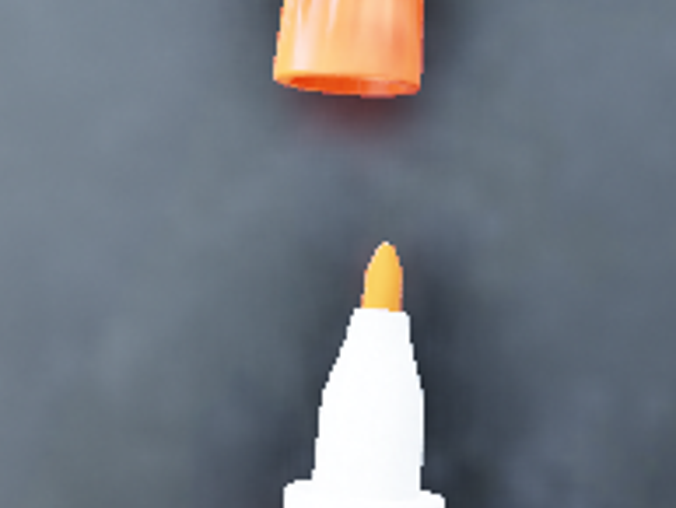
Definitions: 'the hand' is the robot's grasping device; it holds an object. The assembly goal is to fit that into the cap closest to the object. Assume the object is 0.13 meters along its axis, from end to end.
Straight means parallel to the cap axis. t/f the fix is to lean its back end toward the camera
false
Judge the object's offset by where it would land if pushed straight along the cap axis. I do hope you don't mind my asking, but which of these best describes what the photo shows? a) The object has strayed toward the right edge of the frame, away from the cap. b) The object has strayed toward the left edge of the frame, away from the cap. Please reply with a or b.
a
